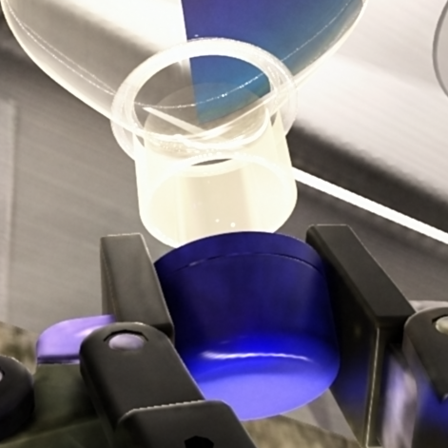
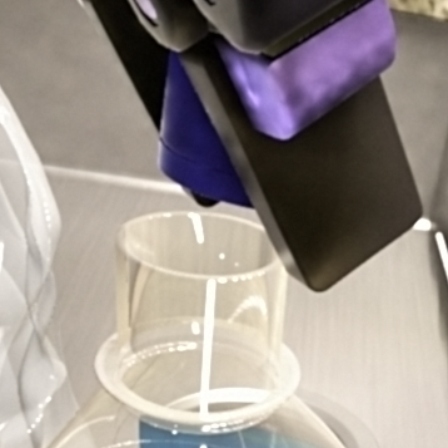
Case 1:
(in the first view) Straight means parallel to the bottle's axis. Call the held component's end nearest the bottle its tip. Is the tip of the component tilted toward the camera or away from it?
toward
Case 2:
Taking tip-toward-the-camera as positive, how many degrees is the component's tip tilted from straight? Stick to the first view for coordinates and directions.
6 degrees
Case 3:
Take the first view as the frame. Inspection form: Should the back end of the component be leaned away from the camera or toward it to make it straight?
The back end should be leaned 6° toward the camera.
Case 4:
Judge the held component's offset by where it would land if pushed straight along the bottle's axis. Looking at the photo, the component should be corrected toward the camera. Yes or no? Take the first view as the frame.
Yes
